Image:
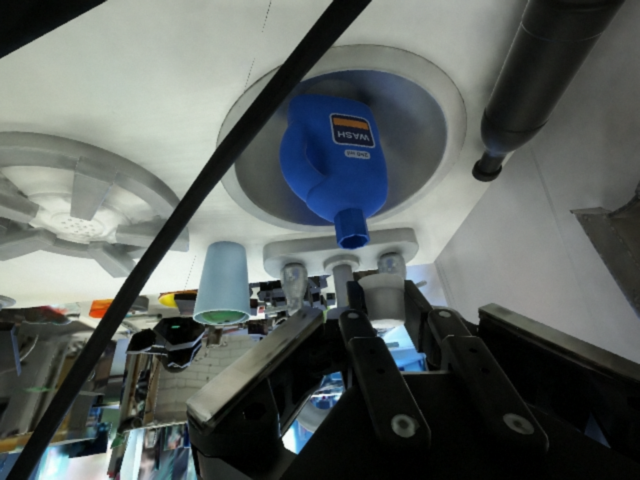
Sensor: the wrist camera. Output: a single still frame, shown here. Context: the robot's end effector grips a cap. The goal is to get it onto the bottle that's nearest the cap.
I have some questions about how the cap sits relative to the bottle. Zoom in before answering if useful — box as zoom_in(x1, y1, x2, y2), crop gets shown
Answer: zoom_in(280, 180, 440, 340)
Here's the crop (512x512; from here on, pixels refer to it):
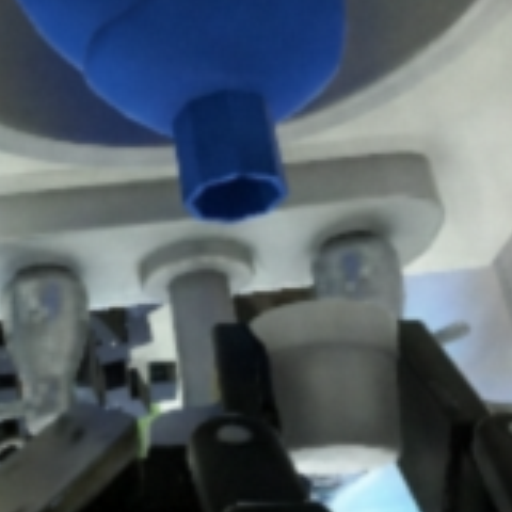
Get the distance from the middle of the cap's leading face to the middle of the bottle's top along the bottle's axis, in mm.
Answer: 29
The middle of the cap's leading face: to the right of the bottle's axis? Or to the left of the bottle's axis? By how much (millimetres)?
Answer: 10 mm right
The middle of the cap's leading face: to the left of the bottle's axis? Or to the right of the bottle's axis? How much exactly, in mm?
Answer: 10 mm right
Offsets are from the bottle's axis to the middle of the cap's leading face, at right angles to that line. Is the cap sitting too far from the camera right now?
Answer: No
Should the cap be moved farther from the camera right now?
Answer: Yes
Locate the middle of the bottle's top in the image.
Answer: (236, 199)
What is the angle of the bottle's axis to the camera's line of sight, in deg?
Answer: 62
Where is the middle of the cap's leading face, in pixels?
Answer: (320, 326)
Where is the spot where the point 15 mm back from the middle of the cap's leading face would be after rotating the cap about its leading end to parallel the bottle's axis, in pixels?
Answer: (339, 411)
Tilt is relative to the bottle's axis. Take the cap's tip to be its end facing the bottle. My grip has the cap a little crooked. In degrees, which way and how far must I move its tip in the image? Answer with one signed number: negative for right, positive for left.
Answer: 6°
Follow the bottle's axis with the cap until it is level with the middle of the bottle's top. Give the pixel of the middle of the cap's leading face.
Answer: (289, 181)
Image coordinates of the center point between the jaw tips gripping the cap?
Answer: (316, 369)
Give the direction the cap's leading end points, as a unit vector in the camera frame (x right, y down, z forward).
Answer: [0.00, -0.87, 0.49]
